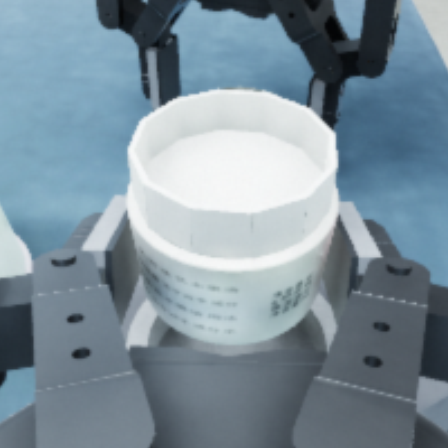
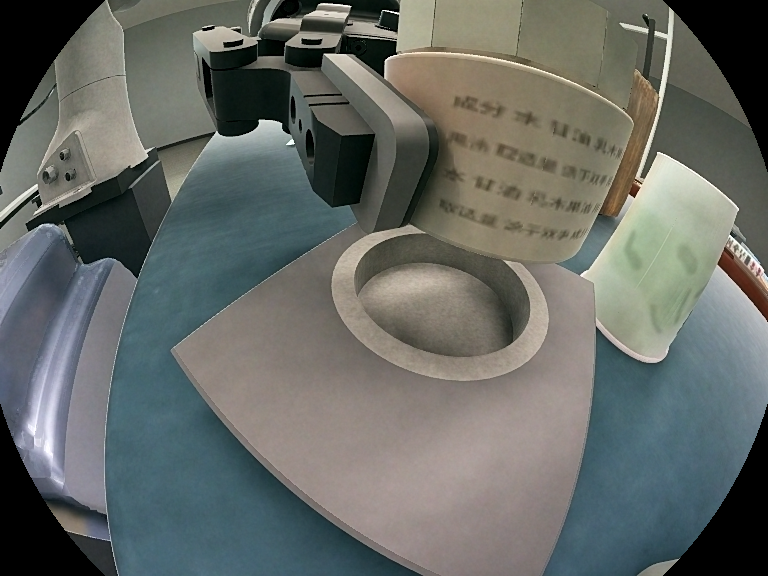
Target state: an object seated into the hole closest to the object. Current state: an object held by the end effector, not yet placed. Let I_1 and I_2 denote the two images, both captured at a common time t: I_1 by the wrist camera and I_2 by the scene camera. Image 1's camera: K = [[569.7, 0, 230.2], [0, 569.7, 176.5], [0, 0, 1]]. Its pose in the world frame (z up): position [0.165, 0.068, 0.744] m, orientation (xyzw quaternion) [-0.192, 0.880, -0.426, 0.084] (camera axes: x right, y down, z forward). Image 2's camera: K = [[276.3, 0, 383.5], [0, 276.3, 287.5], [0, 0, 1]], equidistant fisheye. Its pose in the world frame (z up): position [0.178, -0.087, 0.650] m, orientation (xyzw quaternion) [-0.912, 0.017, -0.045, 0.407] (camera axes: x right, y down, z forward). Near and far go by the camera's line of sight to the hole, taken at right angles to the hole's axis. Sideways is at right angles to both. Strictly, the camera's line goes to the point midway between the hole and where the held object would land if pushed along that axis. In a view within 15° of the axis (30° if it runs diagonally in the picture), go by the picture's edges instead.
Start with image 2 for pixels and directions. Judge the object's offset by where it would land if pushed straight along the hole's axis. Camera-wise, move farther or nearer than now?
Farther
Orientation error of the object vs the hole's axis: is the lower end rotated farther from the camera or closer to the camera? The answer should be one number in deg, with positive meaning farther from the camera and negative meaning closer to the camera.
-0.6
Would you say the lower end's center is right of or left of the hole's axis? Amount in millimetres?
5 mm right
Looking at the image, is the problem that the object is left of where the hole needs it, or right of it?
It's right of it.
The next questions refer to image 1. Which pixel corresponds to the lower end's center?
(231, 272)
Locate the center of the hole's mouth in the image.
(237, 342)
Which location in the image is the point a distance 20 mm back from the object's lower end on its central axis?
(232, 219)
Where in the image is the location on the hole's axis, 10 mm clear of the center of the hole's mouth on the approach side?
(237, 321)
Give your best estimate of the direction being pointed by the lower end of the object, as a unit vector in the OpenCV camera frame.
[-0.01, 0.78, 0.63]
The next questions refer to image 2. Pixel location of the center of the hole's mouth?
(446, 280)
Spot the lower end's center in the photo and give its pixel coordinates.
(484, 205)
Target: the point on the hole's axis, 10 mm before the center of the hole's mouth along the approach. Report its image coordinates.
(453, 252)
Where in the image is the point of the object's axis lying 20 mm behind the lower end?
(503, 123)
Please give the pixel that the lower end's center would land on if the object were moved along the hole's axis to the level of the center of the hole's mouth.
(460, 287)
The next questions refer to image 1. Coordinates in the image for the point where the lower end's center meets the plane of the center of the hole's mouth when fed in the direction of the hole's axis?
(230, 330)
